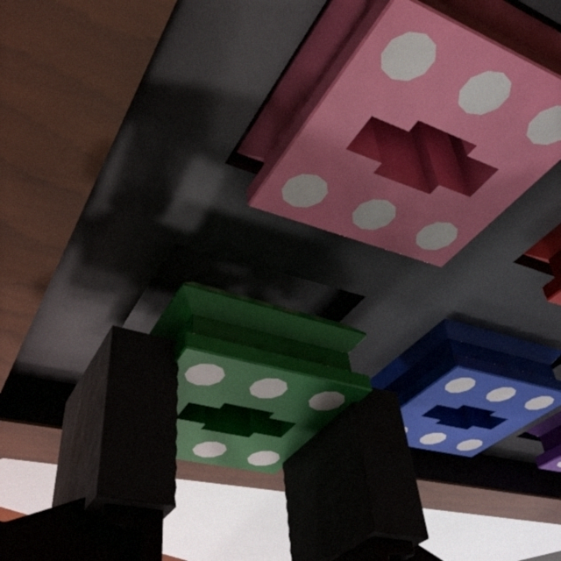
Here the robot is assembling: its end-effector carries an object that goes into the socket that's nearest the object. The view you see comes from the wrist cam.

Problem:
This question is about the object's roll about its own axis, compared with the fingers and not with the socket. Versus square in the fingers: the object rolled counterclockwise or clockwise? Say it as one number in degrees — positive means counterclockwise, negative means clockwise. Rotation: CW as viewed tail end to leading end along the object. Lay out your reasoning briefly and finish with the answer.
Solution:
Across its leading end, its midline runs from [148, 329] to [308, 367]
Square in the fingers, that would run from [148, 329] to [308, 367]
So it's rolled about 0°
So: 0
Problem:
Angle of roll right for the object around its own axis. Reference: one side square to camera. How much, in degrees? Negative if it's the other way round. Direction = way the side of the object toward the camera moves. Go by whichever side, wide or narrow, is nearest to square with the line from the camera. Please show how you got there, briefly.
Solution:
Across its leading end, its midline runs from [148, 329] to [308, 367]
Square to the camera, that would run from [143, 355] to [321, 343]
So it's rolled about 28° right
So: +28
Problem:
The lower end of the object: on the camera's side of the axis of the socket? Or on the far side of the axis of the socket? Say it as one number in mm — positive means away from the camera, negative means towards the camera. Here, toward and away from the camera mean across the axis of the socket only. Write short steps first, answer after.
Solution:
Leading end at [233, 349], socket at [229, 328]
Gap along the axis ≈ 4.1 mm
Pushed straight in, it lands at [232, 324]
Its miss has a component of 3.3 px towards the camera
Scale that way ≈ 3.94 px/mm
Offset = 3.3 / 3.94 = 0.8 mm
So: -0.8
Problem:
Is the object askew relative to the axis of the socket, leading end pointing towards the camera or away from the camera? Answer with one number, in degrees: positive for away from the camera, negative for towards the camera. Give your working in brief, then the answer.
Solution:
Leading end at [233, 349]
10 mm back along its center line: [236, 414]
If it were straight, that would be at [236, 415]
The difference has a component of 1.7 px towards the camera
At about 3.55 px/mm, that's 1.7 / 3.55 = 0.5 mm
Its tail end leans asin(0.5 / 10) = 3° that way, so its leading end points away from the camera
So: +3
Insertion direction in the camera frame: [-0.08, -0.79, 0.61]
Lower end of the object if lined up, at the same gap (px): [230, 352]
